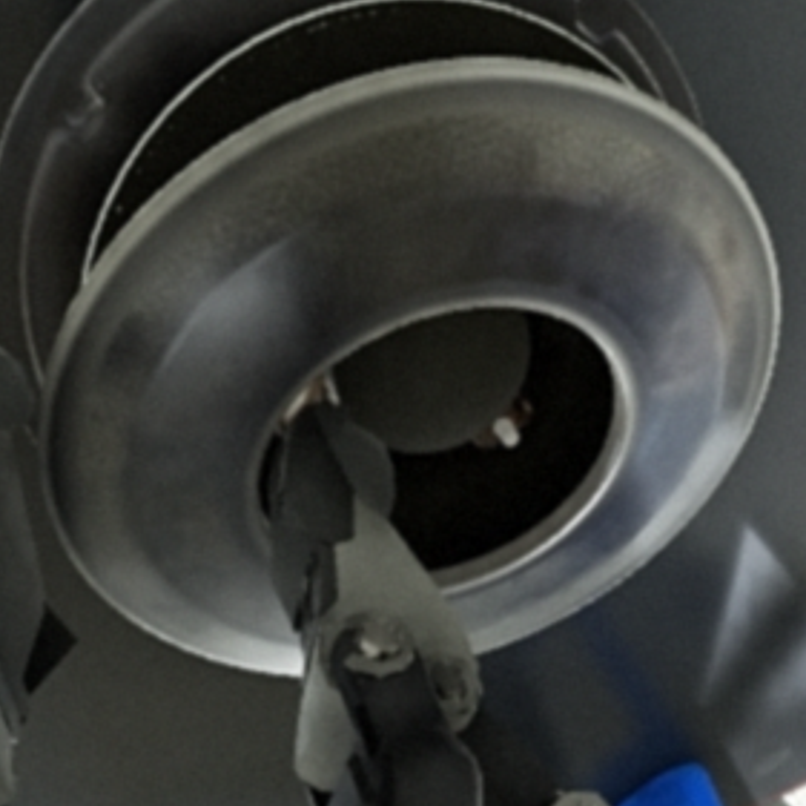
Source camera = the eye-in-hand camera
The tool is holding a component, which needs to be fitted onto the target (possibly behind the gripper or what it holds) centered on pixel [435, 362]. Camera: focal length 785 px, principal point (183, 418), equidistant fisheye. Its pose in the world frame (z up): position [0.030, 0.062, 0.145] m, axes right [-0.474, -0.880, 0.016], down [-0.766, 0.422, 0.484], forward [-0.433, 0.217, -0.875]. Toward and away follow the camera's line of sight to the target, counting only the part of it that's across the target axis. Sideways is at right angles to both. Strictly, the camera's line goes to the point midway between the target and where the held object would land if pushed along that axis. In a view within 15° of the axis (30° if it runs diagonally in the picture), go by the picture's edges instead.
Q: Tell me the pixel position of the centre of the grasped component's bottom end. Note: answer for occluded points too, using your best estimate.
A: (443, 455)

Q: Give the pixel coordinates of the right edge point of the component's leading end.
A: (771, 266)

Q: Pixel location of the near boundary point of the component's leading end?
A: (213, 145)

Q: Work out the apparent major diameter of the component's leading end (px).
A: 765 px

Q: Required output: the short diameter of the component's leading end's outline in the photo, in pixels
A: 571 px

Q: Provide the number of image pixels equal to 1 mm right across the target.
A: 5.2

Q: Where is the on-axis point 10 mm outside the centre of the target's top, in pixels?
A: (451, 386)

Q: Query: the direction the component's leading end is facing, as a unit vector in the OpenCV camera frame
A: [-0.05, -0.65, 0.76]

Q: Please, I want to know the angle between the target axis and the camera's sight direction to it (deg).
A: 31 degrees

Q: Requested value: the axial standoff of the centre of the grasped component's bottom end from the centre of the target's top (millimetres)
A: 20.3 mm

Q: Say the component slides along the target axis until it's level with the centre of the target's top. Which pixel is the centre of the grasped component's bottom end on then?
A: (412, 400)

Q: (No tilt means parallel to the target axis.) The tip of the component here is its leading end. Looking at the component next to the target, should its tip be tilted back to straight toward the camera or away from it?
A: Its tip should be tilted back away from the camera.

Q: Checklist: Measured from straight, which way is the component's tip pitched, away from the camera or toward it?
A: The tip is pitched 11° toward the camera.

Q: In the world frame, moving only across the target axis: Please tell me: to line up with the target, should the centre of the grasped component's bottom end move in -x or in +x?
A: +x

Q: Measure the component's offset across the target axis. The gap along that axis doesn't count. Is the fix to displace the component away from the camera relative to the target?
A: No

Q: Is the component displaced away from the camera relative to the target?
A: Yes

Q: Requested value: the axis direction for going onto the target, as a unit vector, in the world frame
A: [0.00, 0.00, -1.00]

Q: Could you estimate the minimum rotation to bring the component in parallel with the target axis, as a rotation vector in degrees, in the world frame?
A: [4, 11, 0]
